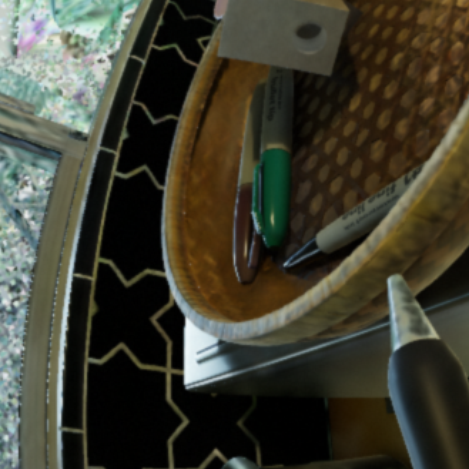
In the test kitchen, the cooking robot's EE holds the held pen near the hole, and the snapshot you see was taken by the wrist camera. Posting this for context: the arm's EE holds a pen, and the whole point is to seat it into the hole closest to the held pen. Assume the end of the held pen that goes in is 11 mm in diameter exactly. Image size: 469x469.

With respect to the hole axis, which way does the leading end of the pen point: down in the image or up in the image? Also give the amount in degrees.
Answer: 7° up
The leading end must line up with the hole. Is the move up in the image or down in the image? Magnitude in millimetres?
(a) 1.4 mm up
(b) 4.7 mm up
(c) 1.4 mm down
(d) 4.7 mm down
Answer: b
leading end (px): (395, 279)
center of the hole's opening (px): (309, 38)
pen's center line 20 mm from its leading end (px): (428, 385)
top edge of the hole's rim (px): (308, 21)
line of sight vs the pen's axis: 51°
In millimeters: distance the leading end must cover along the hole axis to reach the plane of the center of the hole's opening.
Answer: Hard to tell from nearly end-on: probably 151 to 173 mm. A side view would help.
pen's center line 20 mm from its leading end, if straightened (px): (426, 377)
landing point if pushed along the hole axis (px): (325, 45)
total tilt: 7°
